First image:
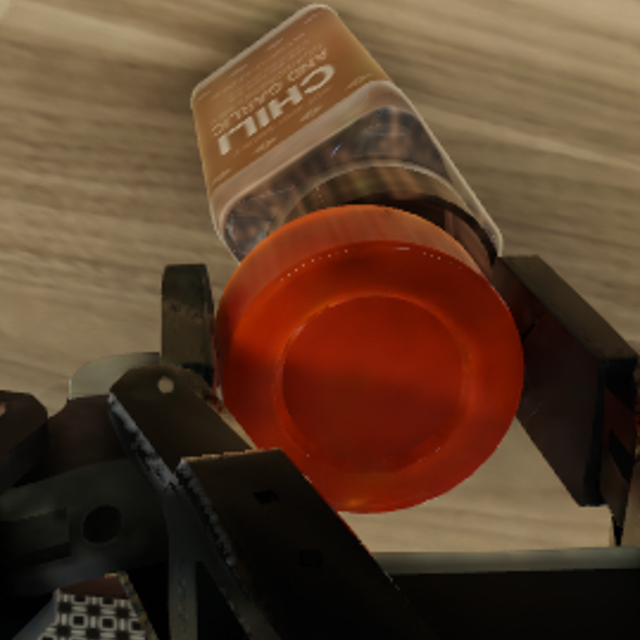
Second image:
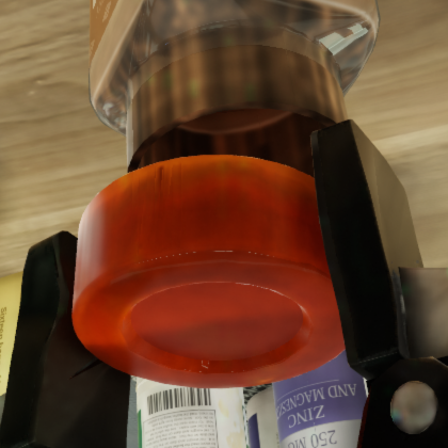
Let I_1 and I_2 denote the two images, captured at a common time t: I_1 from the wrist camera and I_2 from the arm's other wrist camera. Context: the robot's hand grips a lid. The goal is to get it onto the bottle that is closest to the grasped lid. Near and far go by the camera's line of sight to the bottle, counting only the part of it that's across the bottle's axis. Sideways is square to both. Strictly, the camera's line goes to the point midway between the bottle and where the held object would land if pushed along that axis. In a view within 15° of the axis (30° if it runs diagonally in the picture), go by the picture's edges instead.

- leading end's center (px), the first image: (352,337)
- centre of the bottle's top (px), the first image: (389,295)
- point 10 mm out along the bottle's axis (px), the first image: (404,325)
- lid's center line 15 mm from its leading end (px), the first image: (371,380)
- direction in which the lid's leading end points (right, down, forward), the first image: [0.02, -0.27, 0.96]
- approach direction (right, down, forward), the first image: [0.00, -0.36, 0.93]
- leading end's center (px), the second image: (215,241)
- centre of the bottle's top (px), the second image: (241,175)
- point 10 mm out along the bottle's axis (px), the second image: (248,228)
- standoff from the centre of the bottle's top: 8 mm
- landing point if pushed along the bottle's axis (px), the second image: (211,198)
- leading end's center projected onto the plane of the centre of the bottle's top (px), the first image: (342,312)

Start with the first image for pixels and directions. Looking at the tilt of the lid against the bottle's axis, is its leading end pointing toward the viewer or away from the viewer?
away

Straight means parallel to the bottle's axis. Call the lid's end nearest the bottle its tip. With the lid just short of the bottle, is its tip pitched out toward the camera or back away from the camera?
Back away from the camera

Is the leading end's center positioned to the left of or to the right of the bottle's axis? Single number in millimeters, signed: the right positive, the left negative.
-8

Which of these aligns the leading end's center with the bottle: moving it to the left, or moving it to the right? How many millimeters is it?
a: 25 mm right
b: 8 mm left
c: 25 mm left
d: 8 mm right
d

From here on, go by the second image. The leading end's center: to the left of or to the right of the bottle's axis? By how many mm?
left, 5 mm
